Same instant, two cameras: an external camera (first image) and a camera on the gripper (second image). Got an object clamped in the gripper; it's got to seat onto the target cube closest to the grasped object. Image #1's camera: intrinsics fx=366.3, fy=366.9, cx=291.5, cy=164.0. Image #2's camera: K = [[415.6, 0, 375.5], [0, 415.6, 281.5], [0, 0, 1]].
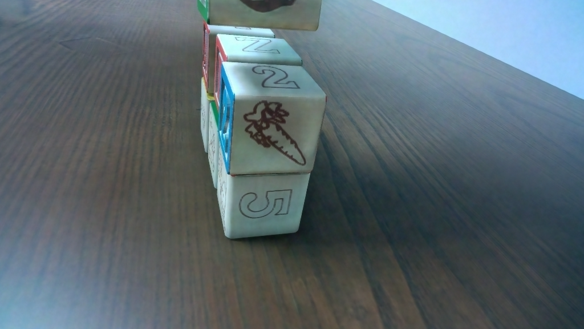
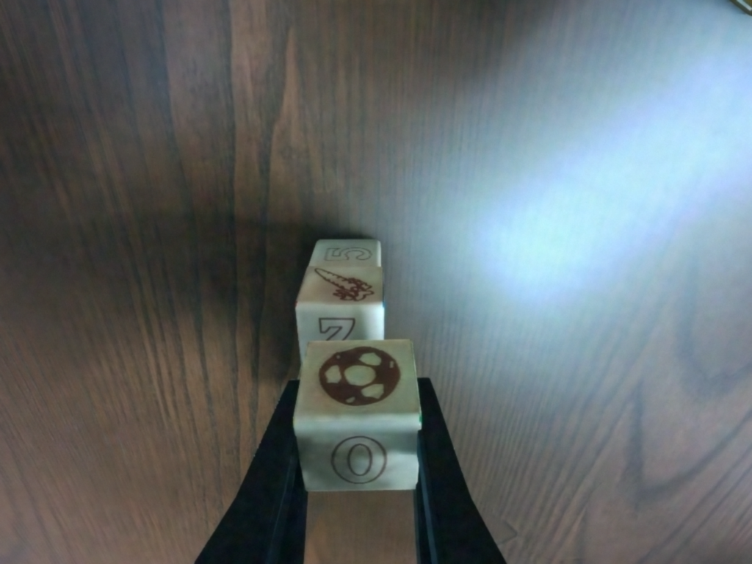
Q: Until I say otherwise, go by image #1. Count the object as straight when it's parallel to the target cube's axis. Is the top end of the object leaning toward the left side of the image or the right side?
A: Left side
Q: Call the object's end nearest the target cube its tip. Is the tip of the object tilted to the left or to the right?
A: The tip is tilted to the right.
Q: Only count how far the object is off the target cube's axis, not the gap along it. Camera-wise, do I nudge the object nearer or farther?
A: farther
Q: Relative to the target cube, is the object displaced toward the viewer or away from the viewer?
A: Toward the viewer
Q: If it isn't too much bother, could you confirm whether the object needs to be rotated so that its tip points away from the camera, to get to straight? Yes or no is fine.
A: Yes
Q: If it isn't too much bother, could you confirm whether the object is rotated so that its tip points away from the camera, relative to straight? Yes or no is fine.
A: No
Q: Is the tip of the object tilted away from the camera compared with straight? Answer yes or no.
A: no
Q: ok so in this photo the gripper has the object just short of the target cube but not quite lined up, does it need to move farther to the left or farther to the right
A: farther to the right
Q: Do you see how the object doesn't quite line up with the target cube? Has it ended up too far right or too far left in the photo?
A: It's ended up too far left.
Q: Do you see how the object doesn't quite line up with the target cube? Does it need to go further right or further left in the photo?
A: It needs to go further right.
